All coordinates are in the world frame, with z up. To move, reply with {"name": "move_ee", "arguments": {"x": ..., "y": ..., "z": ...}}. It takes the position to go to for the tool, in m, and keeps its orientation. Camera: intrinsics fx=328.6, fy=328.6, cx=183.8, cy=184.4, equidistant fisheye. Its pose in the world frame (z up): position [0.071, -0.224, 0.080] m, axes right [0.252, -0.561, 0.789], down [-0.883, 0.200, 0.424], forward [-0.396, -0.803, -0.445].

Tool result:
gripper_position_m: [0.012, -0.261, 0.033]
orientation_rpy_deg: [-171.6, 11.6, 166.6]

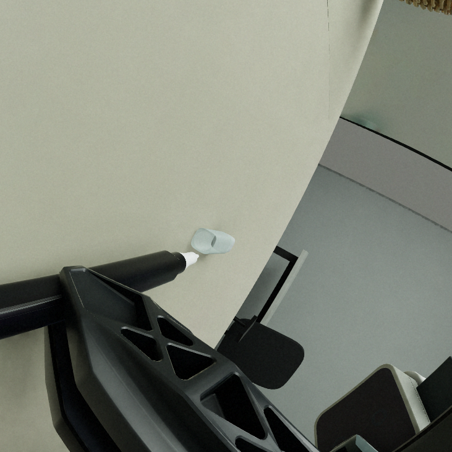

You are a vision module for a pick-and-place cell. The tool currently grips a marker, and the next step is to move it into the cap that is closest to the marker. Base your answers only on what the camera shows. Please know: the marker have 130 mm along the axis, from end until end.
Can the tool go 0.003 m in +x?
{"name": "move_ee", "arguments": {"x": 0.015, "y": -0.261, "z": 0.033}}
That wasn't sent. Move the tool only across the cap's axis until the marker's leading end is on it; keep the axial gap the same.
{"name": "move_ee", "arguments": {"x": 0.016, "y": -0.263, "z": 0.028}}
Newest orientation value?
[-171.6, 11.6, 166.6]
